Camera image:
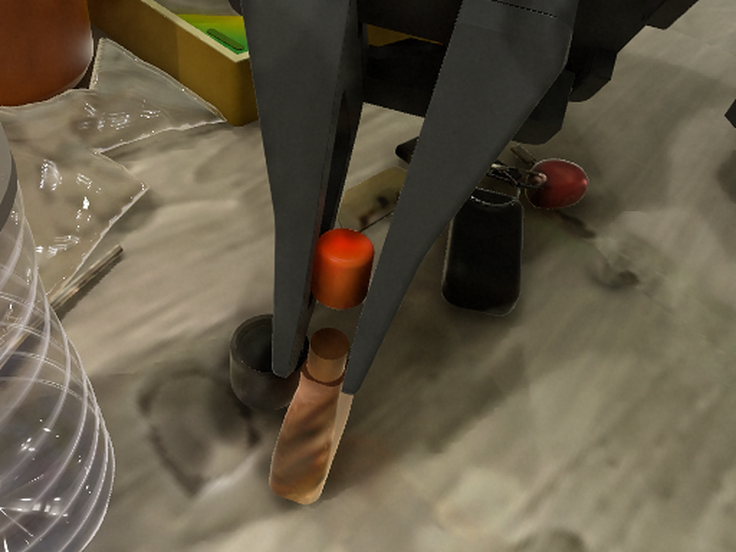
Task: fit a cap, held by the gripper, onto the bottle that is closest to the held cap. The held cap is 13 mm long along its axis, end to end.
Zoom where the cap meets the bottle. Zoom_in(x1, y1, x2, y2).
zoom_in(250, 170, 450, 370)
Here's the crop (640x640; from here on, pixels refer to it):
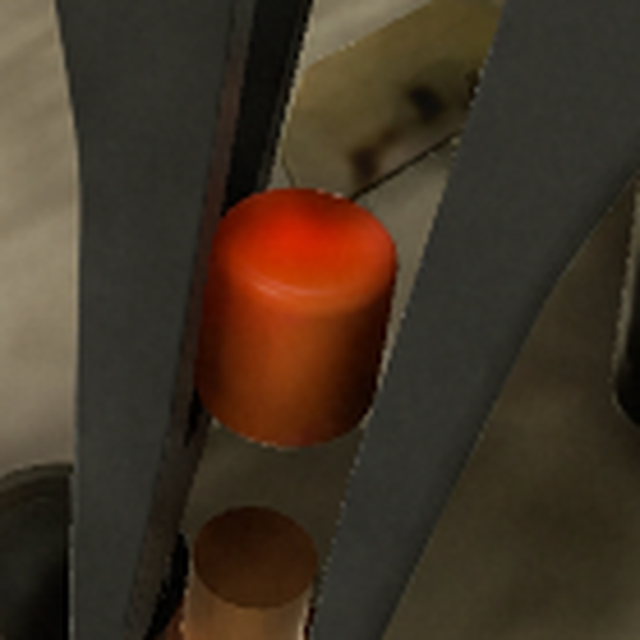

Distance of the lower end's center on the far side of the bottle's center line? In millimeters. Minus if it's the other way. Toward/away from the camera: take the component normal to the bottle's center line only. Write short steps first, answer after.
Lower end at [283, 388], bottle at [255, 556]
Gap along the axis ≈ 16.1 mm
Pushed straight on, it lands at [256, 530]
Its miss has a component of 26.0 px away from the camera
Scale that way ≈ 10.91 px/mm
Offset = 26.0 / 10.91 = 2.4 mm
So: 2.4

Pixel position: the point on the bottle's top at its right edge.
[318, 568]

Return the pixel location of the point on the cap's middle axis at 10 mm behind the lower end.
[301, 278]

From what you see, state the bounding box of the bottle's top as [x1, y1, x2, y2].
[191, 506, 316, 608]

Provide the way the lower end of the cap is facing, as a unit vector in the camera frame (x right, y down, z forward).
[-0.15, 0.72, 0.68]

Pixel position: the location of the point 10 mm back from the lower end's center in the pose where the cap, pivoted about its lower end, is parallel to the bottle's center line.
[302, 285]

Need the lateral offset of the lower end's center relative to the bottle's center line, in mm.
2.4 mm

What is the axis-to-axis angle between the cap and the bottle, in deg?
4 deg
